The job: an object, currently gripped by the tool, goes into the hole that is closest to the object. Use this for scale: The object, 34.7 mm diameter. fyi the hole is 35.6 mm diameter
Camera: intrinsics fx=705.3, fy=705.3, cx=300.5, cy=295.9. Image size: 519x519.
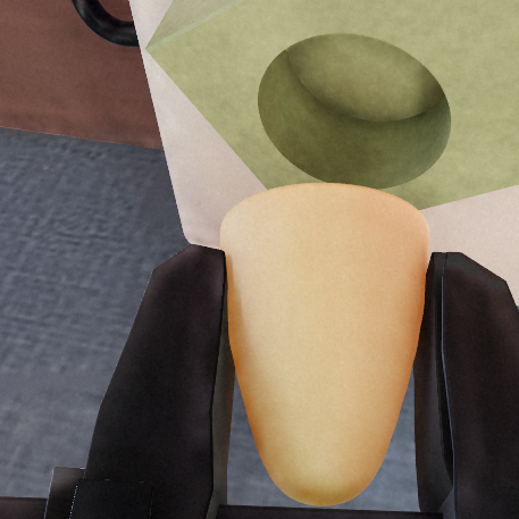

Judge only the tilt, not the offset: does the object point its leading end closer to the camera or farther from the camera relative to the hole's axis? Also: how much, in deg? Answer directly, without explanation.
12° closer

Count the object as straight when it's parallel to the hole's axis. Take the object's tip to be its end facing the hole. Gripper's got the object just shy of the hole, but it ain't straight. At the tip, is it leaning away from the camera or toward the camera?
Toward

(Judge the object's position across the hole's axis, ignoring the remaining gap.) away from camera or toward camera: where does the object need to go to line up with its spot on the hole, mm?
toward camera, 4.1 mm

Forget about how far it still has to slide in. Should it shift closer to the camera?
Yes

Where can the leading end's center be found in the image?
(324, 232)

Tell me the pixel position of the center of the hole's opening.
(351, 120)

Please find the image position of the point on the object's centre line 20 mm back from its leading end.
(322, 346)

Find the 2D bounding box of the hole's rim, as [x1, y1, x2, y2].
[257, 34, 450, 189]

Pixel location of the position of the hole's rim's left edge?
(257, 92)

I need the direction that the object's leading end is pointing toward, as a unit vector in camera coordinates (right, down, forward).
[0.02, -0.93, 0.36]

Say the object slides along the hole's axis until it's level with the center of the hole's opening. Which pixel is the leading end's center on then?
(351, 137)

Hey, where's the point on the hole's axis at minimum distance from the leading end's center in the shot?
(323, 215)
